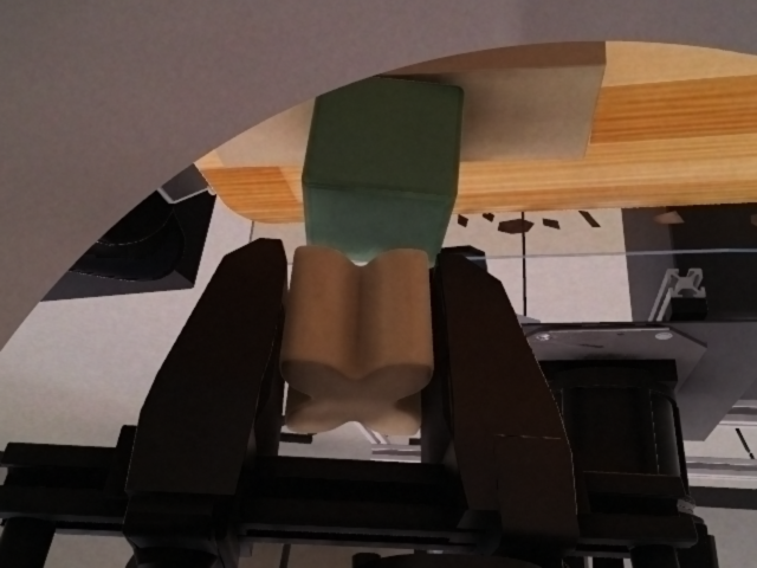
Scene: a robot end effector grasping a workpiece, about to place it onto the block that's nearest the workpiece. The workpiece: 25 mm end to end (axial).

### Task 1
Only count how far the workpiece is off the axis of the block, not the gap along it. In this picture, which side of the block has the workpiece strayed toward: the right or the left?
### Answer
It has strayed toward the left.
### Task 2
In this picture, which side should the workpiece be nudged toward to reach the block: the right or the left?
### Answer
It should be nudged toward the right.
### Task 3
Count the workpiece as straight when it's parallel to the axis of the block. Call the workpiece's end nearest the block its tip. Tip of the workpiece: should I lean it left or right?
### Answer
Right.
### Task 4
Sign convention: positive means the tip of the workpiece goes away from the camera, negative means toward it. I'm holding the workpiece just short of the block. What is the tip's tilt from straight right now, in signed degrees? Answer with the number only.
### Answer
14
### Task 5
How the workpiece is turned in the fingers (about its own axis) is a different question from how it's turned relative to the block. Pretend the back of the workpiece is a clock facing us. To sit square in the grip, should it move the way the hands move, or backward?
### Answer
It should move the way the hands move, 2°.
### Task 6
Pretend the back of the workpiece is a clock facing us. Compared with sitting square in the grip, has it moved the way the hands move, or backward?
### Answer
It has moved backward, 2°.
